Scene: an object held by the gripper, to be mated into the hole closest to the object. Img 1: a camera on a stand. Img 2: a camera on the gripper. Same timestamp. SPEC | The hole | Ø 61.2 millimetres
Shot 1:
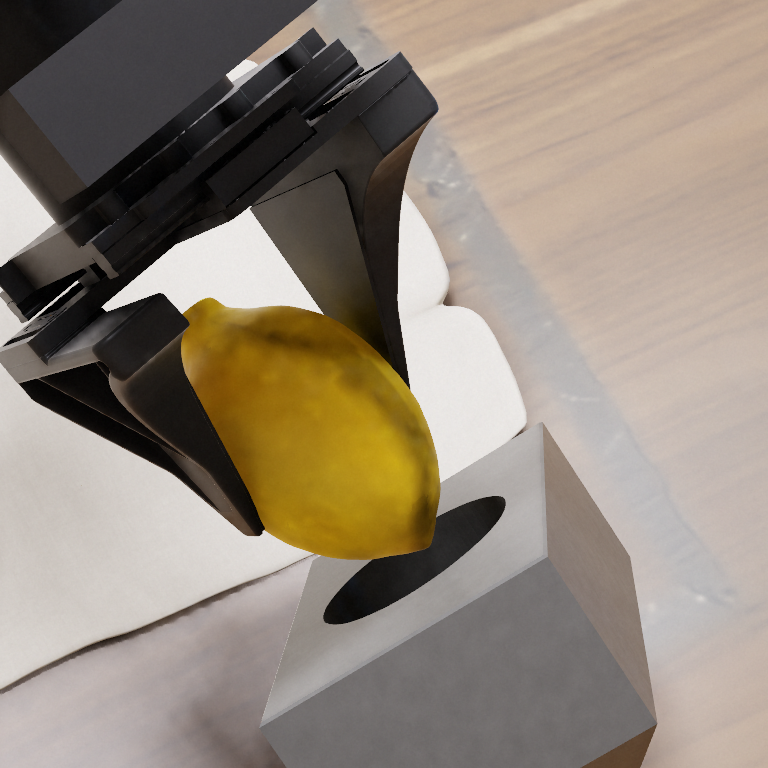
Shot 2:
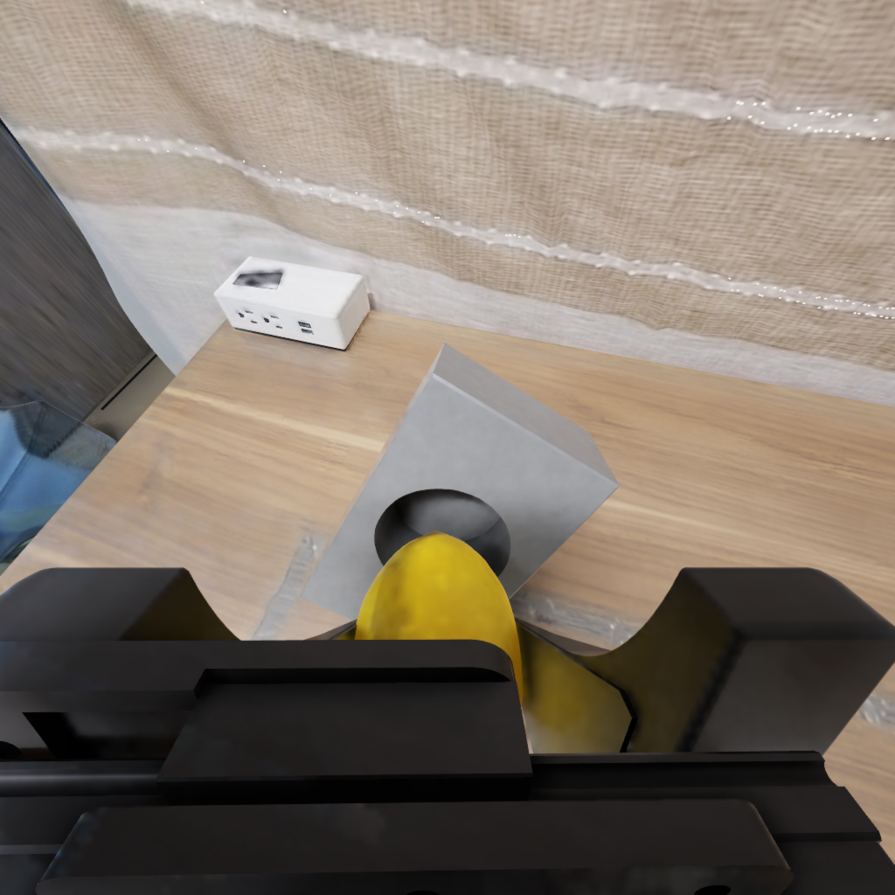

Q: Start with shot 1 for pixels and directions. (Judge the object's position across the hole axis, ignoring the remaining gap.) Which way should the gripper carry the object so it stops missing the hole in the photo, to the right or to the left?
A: It should carry it to the left.
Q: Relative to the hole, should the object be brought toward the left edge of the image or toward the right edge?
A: It should be brought toward the left edge.
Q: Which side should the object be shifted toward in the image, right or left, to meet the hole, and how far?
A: Left, 5.5 mm
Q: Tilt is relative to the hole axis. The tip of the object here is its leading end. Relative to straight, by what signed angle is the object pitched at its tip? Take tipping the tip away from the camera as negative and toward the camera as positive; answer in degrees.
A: +21°
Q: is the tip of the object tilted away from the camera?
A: no
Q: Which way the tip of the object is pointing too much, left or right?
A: It points too much to the right.
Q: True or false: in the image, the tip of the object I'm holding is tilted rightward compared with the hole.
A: True
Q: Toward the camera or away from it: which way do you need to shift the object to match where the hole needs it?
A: Away
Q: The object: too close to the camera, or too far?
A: Too close
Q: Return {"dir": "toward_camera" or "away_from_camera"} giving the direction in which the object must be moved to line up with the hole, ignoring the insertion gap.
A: {"dir": "away_from_camera"}
